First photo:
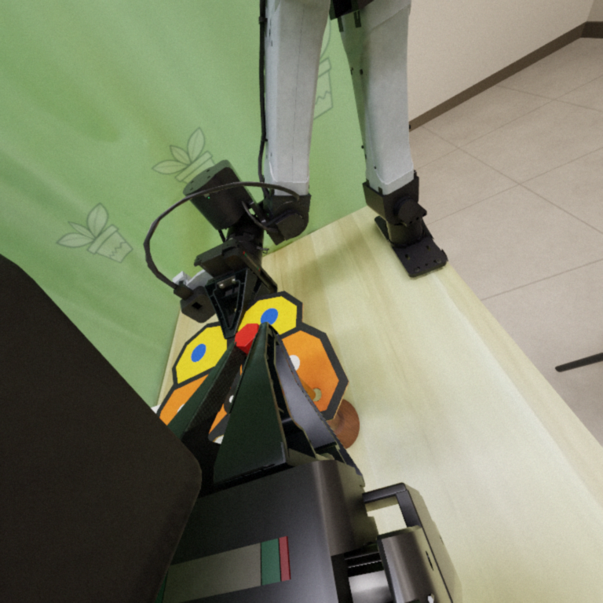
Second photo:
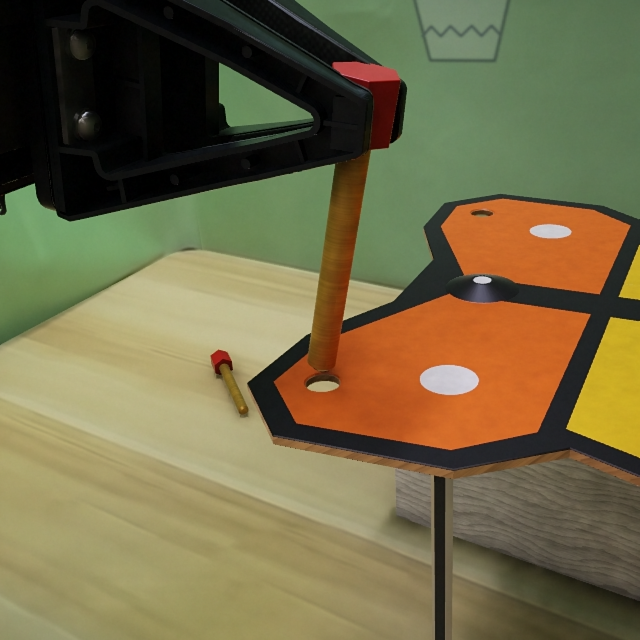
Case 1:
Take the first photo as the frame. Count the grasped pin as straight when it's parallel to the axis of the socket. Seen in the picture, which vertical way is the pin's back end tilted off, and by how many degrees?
Up, 9°

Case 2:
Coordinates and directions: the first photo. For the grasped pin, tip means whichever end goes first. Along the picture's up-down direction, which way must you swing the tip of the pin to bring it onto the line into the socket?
Upward

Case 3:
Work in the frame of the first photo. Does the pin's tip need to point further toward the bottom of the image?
No

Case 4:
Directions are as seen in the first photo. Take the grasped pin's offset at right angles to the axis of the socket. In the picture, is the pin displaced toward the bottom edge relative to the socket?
Yes

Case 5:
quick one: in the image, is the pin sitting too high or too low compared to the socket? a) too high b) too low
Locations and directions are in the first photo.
b

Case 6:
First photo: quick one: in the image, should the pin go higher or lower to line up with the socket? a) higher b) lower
a

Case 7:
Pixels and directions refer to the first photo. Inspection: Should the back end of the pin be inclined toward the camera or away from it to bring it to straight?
The back end should be inclined 8° toward the camera.
